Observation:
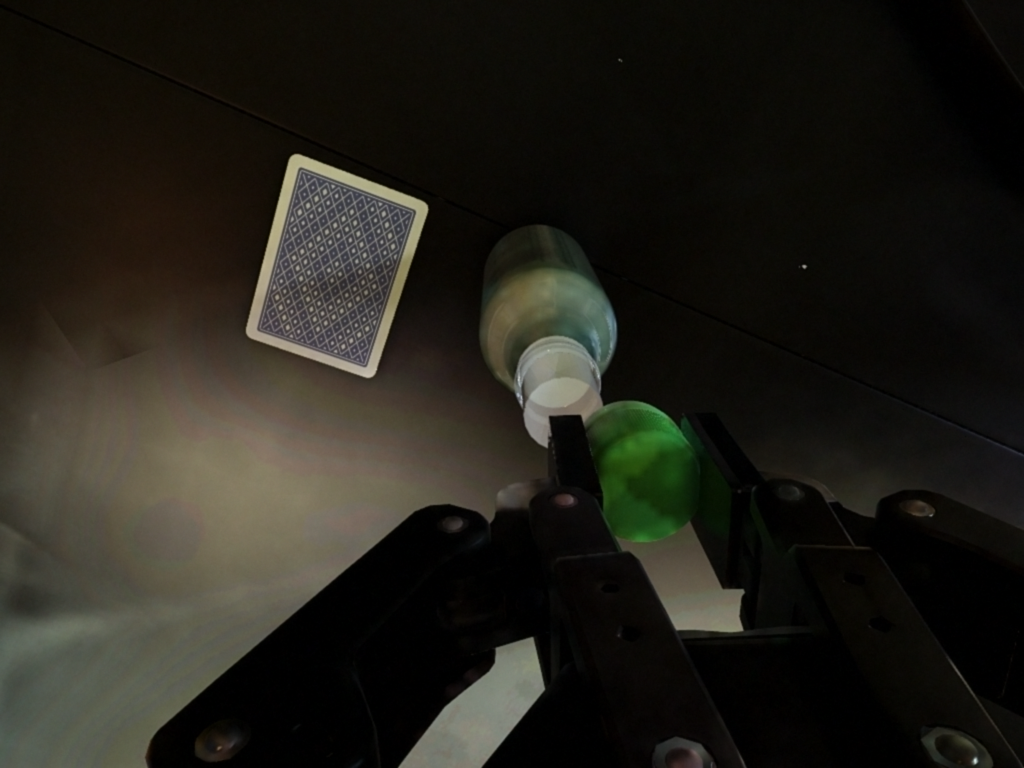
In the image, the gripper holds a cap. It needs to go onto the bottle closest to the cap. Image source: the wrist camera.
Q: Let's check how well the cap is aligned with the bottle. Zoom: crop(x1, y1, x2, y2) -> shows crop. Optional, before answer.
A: crop(480, 300, 750, 570)
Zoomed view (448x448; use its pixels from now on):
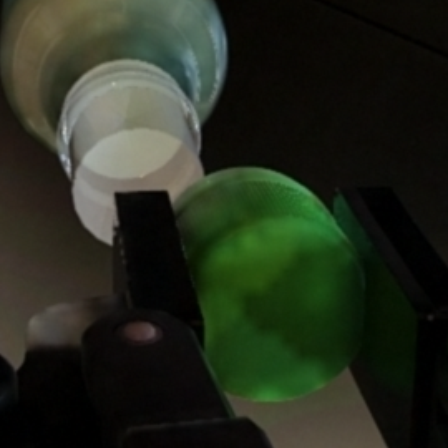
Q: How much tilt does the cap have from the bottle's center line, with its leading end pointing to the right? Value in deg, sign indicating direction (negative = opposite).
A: -3
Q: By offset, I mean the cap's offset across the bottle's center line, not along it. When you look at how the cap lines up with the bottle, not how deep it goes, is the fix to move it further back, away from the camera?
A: No
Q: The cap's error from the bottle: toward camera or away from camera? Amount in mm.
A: Away from camera, 3.8 mm.
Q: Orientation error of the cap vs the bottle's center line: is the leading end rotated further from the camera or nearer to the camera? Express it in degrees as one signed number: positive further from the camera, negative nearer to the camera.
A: +7
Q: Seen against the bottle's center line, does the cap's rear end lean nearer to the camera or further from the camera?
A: Nearer
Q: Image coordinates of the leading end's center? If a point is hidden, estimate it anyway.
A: (242,251)
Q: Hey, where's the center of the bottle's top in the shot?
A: (138,190)
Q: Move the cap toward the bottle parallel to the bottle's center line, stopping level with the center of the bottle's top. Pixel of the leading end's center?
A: (221,192)
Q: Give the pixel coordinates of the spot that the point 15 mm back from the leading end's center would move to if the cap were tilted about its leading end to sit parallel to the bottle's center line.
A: (260,303)
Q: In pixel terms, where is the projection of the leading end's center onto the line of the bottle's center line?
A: (150,250)
